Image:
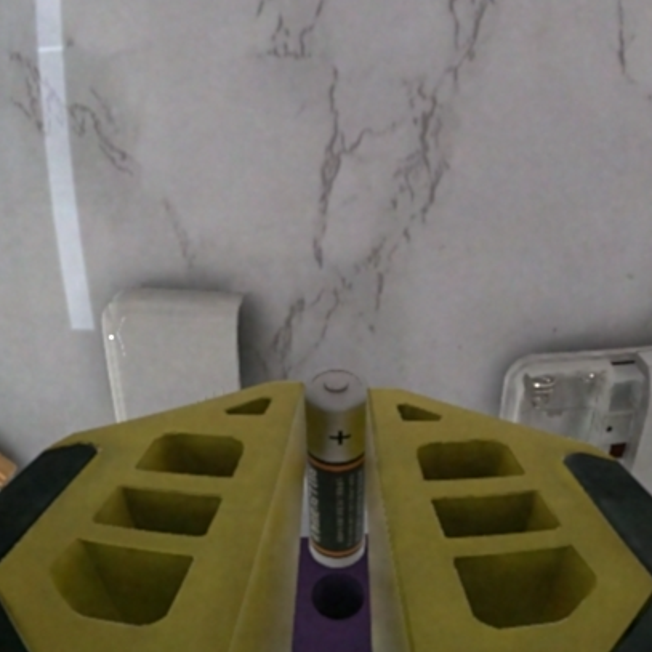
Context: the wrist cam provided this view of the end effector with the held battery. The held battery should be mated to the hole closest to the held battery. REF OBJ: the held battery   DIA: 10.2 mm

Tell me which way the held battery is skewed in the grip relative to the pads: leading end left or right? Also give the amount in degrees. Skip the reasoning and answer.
Left, 0.1°
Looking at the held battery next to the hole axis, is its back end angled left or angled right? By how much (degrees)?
Left, 0.1°
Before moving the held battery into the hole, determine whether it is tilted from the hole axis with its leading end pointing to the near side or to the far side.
Near side
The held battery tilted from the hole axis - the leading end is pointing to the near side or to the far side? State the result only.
Near side
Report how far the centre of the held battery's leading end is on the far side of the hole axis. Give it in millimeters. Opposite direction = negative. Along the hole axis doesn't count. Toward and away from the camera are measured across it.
+3.4
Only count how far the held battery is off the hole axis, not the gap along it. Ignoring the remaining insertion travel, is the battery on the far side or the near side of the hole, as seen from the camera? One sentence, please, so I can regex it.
It is on the far side.
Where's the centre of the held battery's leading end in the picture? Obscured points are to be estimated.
[337, 547]
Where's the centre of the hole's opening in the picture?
[338, 596]
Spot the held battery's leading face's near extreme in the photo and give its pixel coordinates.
[337, 569]
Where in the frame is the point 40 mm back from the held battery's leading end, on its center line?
[336, 403]
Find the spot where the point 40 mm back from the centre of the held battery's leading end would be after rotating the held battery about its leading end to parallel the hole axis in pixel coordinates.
[336, 442]
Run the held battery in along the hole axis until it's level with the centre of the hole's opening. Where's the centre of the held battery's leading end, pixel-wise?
[337, 581]
